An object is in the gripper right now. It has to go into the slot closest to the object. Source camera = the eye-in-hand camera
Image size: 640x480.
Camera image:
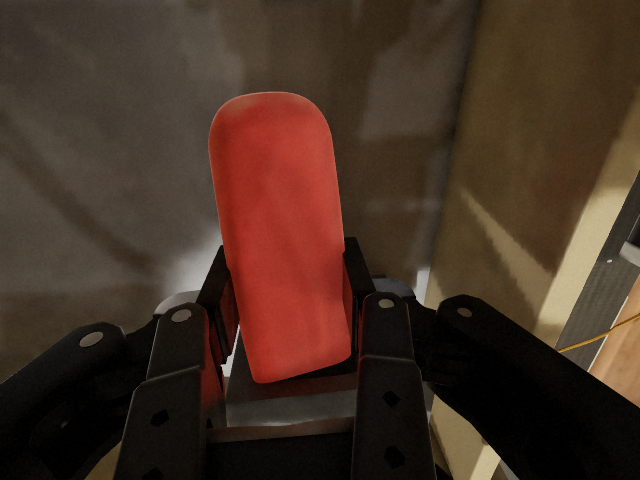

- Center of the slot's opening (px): (310, 357)
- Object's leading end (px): (300, 356)
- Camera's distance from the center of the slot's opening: 14.6 cm
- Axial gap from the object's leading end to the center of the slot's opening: 1 mm
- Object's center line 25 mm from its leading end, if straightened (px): (295, 313)
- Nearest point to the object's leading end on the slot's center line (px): (310, 355)
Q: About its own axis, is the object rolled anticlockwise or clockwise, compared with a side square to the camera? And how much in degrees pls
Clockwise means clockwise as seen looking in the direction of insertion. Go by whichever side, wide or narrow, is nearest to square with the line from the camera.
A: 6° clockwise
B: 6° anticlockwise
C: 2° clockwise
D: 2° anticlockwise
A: B
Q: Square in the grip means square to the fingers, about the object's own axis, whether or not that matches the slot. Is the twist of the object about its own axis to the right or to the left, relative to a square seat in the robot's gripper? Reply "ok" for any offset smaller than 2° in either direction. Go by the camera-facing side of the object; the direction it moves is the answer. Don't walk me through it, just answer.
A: Right
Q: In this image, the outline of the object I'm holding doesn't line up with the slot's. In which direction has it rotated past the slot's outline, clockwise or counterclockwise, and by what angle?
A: Counterclockwise, 11°.
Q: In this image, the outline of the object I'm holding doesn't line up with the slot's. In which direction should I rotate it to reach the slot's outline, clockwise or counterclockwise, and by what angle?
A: Clockwise, 11°.
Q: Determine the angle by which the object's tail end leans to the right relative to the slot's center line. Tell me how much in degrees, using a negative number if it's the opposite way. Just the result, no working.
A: -1
